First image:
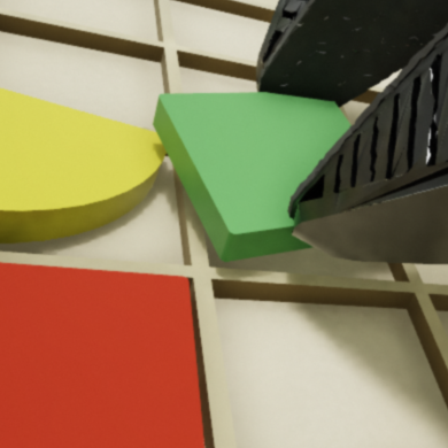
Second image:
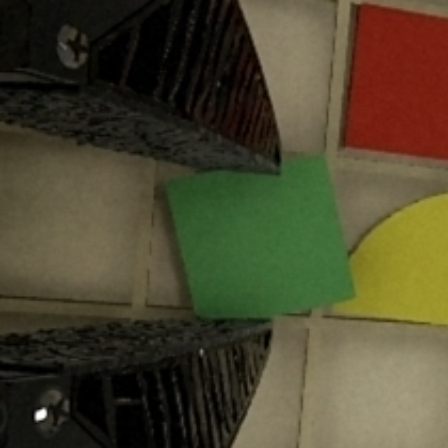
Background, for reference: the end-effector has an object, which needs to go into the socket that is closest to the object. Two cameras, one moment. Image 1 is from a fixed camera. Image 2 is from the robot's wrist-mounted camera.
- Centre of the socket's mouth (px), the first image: (296, 209)
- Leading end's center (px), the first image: (276, 178)
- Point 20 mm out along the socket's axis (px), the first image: (339, 91)
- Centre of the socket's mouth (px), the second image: (236, 235)
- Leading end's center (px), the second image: (262, 241)
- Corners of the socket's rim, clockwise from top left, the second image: (156, 147), (325, 166), (310, 317), (144, 307)
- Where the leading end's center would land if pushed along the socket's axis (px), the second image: (261, 238)
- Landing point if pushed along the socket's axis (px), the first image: (267, 205)
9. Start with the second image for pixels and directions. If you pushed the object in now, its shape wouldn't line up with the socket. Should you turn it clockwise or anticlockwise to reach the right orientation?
Turn it clockwise.
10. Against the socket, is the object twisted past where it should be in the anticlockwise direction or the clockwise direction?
anticlockwise
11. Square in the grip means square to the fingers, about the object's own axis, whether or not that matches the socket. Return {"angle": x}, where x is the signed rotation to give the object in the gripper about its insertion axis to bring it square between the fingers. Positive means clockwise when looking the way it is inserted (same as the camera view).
{"angle": 15.0}
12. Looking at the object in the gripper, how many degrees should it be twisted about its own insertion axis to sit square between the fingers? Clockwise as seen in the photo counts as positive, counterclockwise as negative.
15.0°
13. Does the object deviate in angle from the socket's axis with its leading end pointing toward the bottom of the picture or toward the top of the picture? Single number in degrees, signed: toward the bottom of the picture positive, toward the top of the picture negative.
6.6
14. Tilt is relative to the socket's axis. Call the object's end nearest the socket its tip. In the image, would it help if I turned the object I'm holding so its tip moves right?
Yes
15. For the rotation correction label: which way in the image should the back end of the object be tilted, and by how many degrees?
Left, 2.5°
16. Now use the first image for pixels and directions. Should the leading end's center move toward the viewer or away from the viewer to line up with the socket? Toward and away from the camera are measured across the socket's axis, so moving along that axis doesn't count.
Away
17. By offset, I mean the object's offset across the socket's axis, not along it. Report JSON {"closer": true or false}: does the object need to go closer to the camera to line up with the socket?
{"closer": false}
